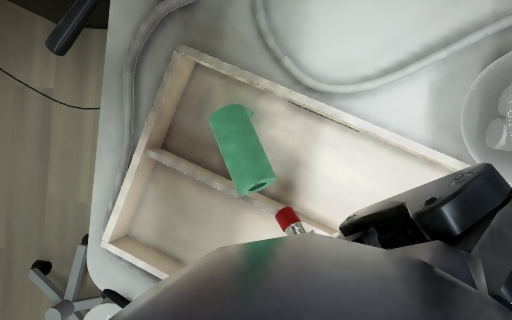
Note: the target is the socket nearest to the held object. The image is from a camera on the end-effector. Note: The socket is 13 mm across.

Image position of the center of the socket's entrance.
(257, 186)
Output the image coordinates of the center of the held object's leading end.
(282, 210)
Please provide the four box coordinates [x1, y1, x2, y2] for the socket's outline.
[248, 182, 266, 191]
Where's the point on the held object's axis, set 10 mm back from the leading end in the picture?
(291, 224)
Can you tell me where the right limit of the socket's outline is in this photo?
(266, 182)
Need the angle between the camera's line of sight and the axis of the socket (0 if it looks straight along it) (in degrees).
78°
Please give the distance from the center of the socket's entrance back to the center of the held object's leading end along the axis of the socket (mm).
22.6 mm
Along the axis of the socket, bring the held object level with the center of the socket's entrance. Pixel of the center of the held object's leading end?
(267, 176)
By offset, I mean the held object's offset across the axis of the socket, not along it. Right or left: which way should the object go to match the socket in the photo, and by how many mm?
Left, 8.1 mm
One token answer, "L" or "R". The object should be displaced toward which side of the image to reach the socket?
L
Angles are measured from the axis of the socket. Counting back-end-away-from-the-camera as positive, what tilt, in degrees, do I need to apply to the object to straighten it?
15 degrees
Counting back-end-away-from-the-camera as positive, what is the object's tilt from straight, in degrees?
-15 degrees
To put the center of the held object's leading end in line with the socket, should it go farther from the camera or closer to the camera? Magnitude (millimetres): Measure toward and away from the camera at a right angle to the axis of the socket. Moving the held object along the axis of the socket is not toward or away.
Hard to tell from this view: probably between 8.0 mm farther and 22.0 mm farther. I'd look again from closer, or from another side.
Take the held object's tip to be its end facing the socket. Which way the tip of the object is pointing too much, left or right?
It points too much to the left.
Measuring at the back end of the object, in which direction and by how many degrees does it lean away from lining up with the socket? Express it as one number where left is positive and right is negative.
-8°
